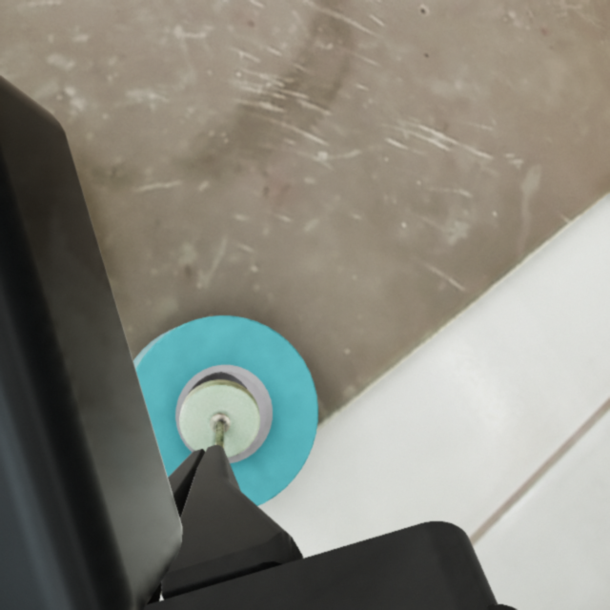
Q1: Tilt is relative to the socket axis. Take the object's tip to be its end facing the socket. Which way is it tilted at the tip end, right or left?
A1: right

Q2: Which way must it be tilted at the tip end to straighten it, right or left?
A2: left

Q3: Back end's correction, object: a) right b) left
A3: a

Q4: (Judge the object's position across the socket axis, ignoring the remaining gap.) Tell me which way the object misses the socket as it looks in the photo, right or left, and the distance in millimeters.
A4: Left, 2.4 millimeters

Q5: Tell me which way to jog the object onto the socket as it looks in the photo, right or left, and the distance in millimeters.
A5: Right, 2.4 millimeters

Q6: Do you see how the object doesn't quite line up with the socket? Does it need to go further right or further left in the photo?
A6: It needs to go further right.

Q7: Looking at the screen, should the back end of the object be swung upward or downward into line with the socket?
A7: upward
